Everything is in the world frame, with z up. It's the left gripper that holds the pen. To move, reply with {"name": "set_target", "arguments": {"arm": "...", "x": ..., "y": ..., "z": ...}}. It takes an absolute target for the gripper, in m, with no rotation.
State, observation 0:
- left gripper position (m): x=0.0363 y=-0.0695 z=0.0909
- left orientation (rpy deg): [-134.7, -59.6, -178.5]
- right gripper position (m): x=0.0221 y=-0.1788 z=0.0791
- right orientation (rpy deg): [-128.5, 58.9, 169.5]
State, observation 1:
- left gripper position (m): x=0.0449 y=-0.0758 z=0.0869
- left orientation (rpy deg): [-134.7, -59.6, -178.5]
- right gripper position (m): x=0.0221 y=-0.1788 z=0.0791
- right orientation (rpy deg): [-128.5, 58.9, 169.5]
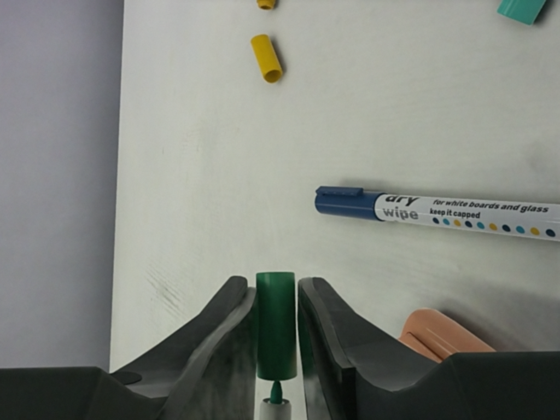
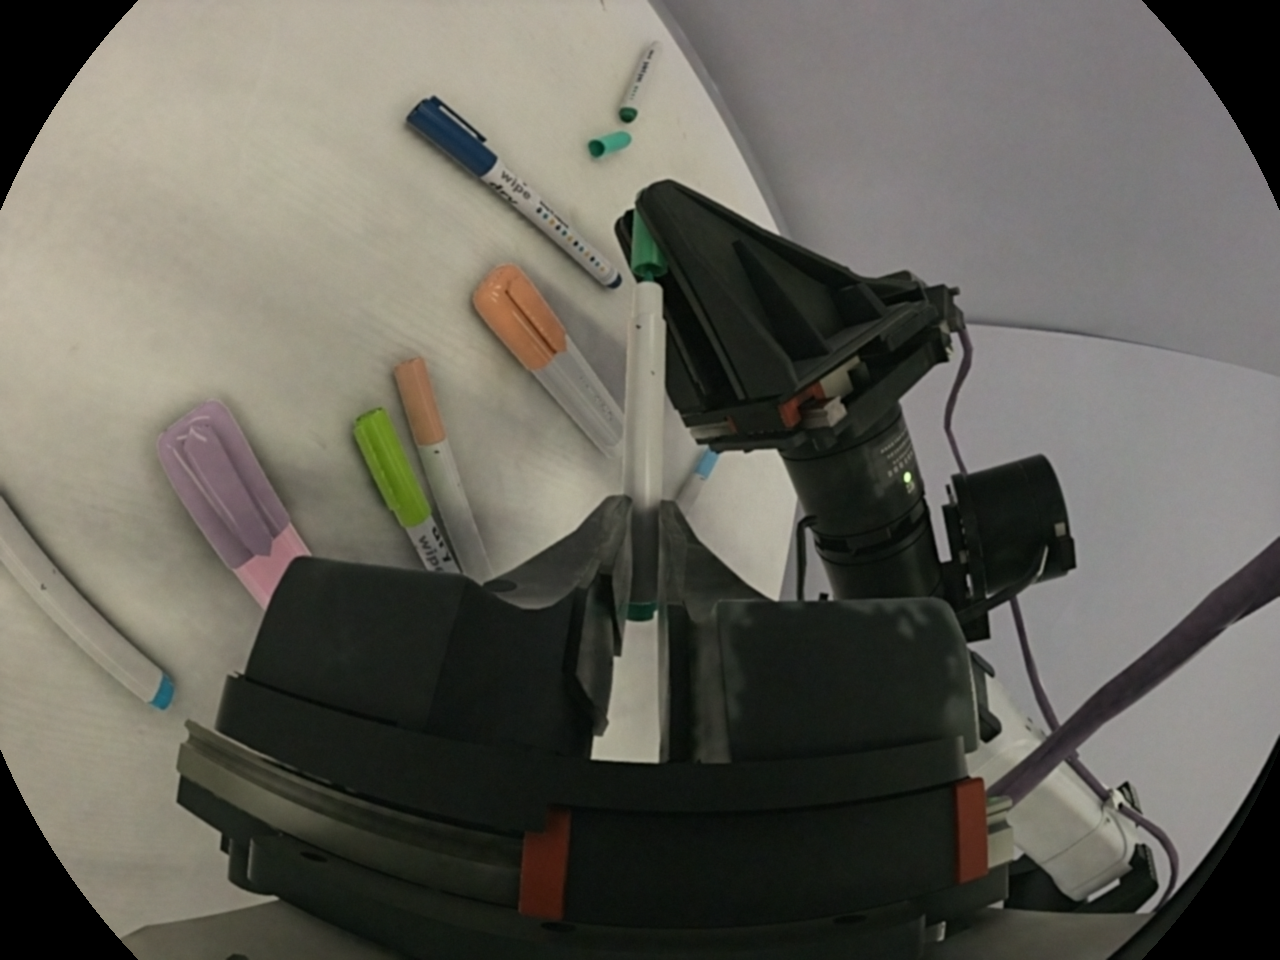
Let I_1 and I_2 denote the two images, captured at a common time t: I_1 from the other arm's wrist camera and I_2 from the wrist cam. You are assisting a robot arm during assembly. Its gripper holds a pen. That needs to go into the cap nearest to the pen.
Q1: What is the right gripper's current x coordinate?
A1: 0.0221 m
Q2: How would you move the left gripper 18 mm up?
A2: {"name": "set_target", "arguments": {"arm": "left", "x": 0.0449, "y": -0.0758, "z": 0.1049}}
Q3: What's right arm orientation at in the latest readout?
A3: [-128.5, 58.9, 169.5]
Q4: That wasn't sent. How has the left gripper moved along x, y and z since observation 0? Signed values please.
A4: x=0.0086 y=-0.0063 z=-0.0040
